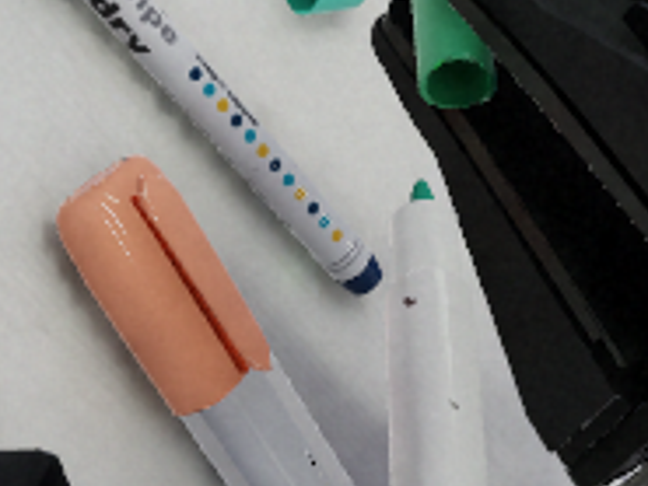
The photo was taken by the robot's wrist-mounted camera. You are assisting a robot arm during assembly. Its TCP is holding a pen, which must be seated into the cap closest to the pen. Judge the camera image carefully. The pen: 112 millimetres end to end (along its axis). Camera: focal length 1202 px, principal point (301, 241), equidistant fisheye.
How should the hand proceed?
Tilt the pen's rear end 5.8° closer to the camera, pivoting on its leading end. Shift the pen 7 mm right and 2 mm farther from the camera. Then slide it straight in.
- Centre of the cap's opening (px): (458, 83)
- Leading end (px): (420, 180)
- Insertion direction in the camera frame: [0.01, -0.78, 0.62]
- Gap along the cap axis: 21 mm
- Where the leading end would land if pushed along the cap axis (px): (412, 78)
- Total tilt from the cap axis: 5.8°
